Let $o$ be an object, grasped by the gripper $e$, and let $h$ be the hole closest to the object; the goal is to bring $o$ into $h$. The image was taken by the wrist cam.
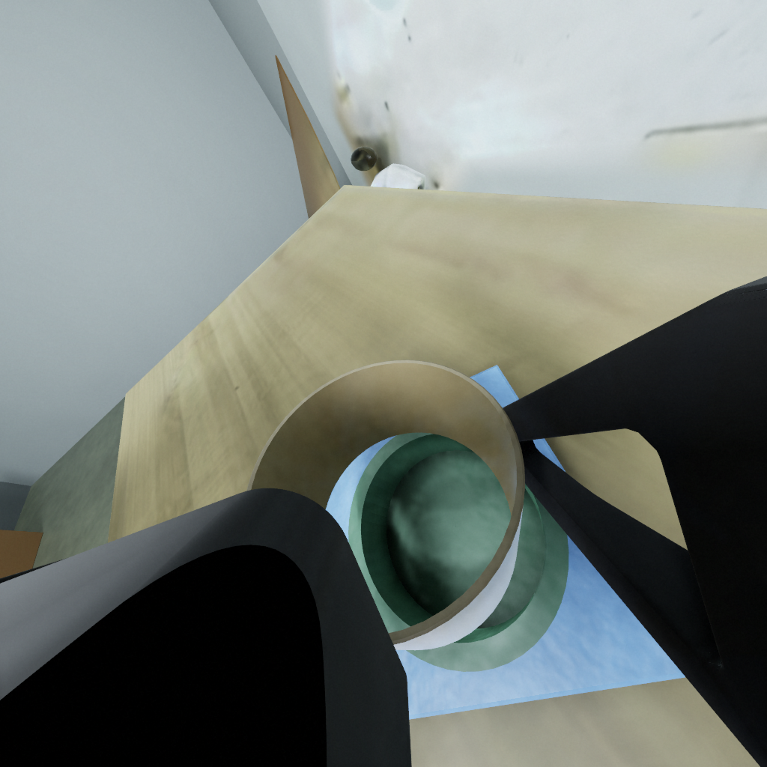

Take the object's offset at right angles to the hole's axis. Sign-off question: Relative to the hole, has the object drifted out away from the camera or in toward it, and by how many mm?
Out away from the camera, 7.2 mm
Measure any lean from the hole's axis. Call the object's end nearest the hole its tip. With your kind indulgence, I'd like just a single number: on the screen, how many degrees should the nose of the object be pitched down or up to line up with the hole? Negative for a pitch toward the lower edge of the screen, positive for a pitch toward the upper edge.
+13.1°
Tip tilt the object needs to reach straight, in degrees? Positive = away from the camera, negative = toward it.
-4.1°
